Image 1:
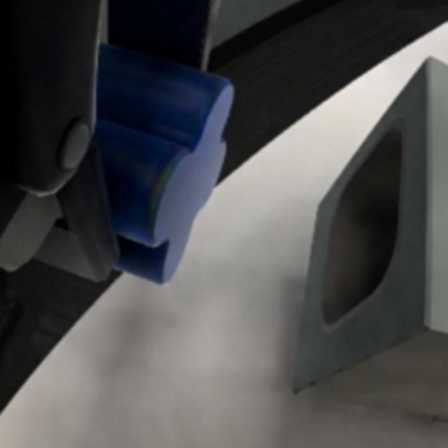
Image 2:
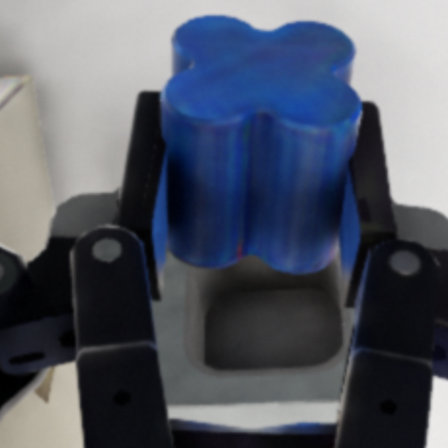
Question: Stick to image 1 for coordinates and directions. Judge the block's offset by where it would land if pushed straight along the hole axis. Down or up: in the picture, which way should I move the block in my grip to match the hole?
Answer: up
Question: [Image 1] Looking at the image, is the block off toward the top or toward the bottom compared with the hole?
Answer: It's off toward the bottom of the image.
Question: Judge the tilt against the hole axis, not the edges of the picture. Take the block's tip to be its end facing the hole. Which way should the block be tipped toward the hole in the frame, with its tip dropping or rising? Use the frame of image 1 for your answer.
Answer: rising
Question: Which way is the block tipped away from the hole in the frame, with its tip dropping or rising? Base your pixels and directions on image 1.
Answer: dropping
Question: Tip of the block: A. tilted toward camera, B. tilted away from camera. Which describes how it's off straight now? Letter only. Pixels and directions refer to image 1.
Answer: A
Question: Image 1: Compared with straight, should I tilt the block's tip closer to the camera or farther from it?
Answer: Farther from the camera.
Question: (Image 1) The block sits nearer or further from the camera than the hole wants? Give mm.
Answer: Further, 1.8 mm.
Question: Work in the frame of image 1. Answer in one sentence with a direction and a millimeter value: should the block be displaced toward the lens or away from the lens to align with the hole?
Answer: It should be displaced 1.8 mm toward the lens.
